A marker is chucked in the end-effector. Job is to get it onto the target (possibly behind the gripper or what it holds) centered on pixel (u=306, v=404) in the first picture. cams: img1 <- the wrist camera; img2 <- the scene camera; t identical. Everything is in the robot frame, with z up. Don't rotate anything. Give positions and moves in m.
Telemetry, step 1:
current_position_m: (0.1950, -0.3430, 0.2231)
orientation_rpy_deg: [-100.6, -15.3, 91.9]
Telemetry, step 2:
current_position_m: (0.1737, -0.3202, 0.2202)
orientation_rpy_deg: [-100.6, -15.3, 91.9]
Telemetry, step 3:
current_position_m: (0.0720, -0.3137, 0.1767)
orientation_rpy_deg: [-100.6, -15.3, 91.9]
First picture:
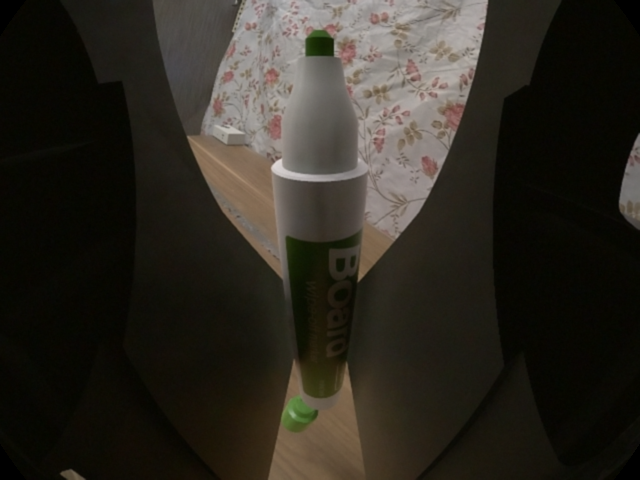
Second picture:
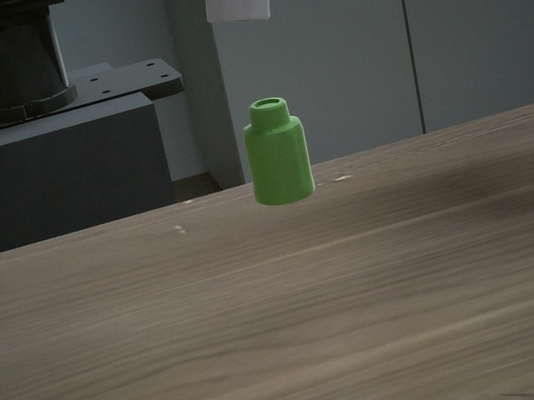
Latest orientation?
[-100.6, -15.3, 91.9]

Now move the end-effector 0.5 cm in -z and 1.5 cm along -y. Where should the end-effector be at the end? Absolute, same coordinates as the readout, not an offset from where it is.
(0.0720, -0.3287, 0.1717)
